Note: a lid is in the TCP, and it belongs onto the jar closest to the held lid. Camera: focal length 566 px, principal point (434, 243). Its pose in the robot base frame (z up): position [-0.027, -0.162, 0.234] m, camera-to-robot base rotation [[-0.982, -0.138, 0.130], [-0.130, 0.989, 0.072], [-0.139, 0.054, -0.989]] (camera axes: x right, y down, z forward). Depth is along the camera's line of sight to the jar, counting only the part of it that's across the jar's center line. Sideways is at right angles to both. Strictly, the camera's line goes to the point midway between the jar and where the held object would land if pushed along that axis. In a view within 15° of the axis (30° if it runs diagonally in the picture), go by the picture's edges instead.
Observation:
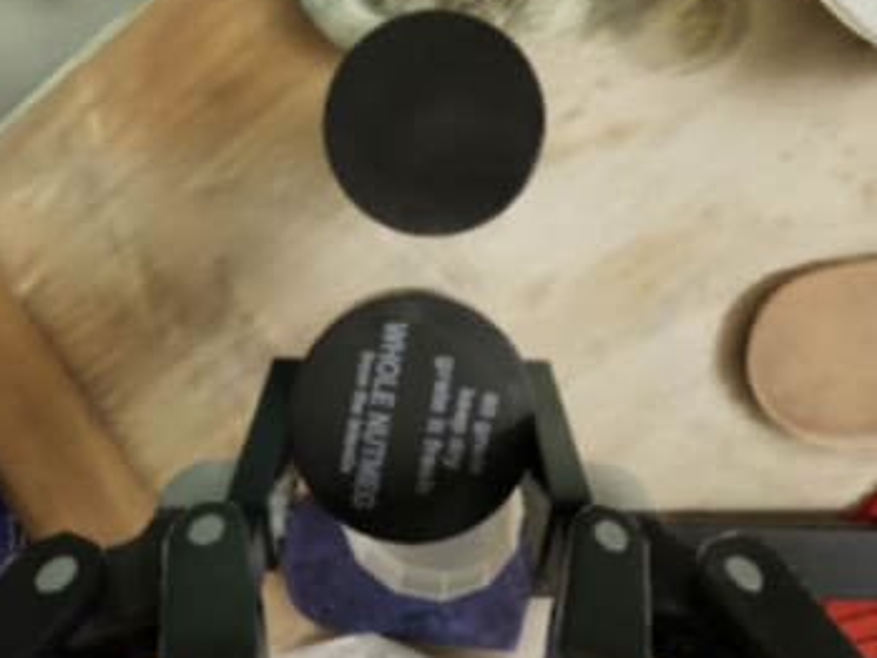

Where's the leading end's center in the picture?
(411, 400)

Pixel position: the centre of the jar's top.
(428, 512)

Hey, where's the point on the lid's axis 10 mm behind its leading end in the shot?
(413, 415)

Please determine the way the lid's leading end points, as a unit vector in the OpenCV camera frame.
[-0.07, -0.02, 1.00]

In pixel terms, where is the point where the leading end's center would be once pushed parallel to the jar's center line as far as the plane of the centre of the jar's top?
(418, 388)

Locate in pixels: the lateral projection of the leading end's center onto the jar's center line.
(423, 532)

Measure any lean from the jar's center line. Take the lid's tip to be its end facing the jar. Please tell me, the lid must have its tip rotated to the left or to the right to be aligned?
To the right.

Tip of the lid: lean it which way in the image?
Right

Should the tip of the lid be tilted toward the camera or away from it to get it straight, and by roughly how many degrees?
Toward the camera, 6°

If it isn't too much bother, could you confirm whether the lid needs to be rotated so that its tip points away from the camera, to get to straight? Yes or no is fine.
No

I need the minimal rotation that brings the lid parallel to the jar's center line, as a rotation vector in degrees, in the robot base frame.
[-3, 12, 0]

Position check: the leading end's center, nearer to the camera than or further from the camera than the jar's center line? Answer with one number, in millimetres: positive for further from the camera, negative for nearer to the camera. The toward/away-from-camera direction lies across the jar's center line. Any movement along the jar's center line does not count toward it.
-27.2

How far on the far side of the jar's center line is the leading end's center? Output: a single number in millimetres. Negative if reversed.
-27.2

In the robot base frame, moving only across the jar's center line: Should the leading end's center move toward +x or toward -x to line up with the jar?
-x

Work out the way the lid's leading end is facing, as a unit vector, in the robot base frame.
[0.20, 0.06, -0.98]
